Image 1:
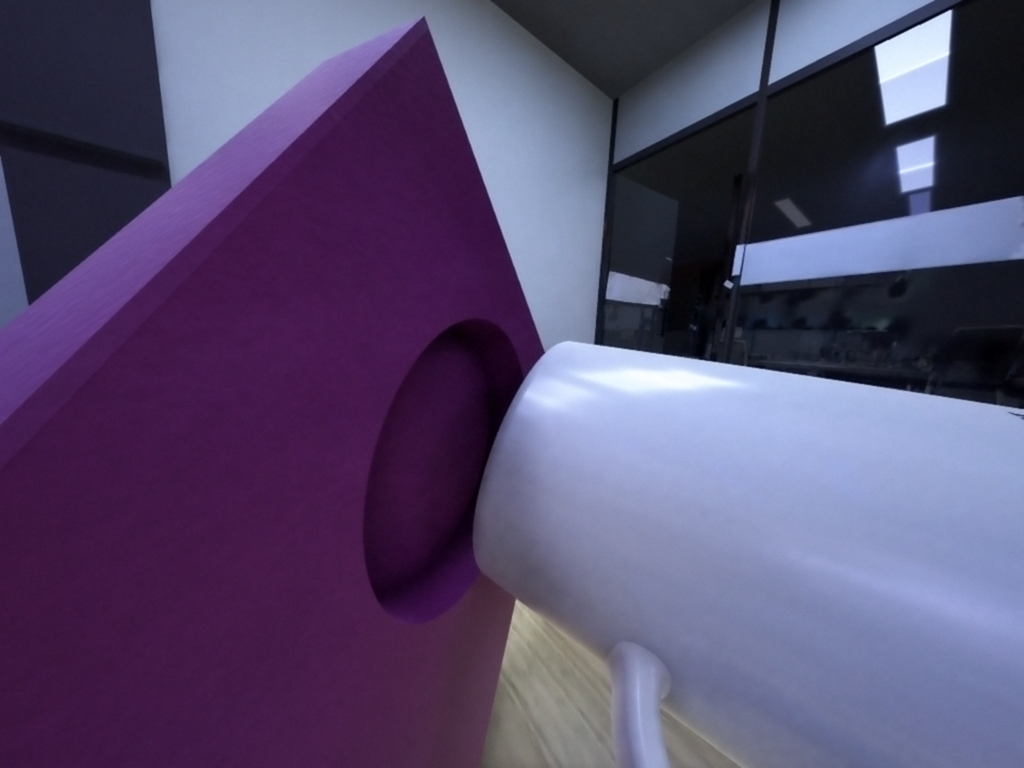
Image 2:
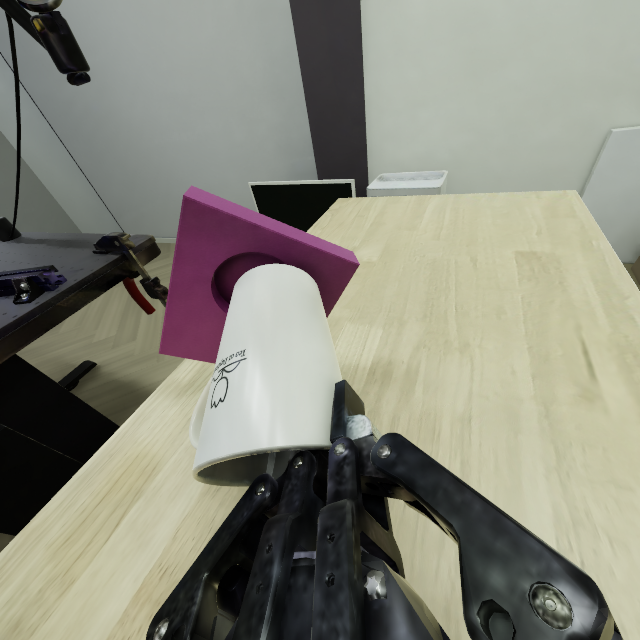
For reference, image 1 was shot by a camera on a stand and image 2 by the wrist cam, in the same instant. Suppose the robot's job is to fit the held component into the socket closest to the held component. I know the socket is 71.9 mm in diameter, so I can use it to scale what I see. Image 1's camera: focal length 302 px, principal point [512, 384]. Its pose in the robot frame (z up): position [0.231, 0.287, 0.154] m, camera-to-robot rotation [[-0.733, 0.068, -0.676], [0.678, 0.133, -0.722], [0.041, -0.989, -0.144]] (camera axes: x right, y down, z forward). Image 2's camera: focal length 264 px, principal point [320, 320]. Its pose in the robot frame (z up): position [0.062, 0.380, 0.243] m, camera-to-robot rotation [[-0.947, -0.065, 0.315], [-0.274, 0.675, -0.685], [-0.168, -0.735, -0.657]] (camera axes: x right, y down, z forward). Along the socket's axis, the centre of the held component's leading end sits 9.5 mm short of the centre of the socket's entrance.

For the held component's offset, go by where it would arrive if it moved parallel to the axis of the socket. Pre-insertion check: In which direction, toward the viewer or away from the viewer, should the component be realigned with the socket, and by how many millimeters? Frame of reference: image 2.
Away from the viewer, 4 mm

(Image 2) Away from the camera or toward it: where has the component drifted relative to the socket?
Toward it

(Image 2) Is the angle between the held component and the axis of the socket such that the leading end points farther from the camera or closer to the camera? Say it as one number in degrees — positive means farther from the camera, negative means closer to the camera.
-11

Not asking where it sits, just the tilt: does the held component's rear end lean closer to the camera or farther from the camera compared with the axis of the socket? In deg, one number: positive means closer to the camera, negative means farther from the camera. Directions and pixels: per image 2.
-11

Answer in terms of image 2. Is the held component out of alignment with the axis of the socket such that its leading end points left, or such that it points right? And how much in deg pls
1° right

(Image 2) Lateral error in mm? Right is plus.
17 mm

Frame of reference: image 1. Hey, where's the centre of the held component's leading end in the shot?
[533, 449]

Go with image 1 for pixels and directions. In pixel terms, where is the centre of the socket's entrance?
[478, 458]

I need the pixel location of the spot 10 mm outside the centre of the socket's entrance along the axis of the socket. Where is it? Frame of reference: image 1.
[513, 465]

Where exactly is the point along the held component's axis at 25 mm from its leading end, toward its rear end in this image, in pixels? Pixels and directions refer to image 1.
[616, 483]

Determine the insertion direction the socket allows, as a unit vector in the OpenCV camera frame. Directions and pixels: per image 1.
[-0.92, -0.09, 0.38]

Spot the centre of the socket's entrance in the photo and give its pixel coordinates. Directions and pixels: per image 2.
[256, 291]

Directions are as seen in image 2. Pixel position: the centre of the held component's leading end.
[277, 294]

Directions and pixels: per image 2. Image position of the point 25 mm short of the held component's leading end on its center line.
[277, 318]

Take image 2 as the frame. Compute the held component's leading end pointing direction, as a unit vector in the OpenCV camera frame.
[-0.10, -0.78, 0.62]

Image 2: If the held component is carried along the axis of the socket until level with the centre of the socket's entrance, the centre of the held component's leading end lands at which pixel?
[277, 288]

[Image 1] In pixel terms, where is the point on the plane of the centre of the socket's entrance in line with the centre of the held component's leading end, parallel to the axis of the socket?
[505, 444]

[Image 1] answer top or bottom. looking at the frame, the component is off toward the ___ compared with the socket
top

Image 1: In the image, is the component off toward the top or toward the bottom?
Top
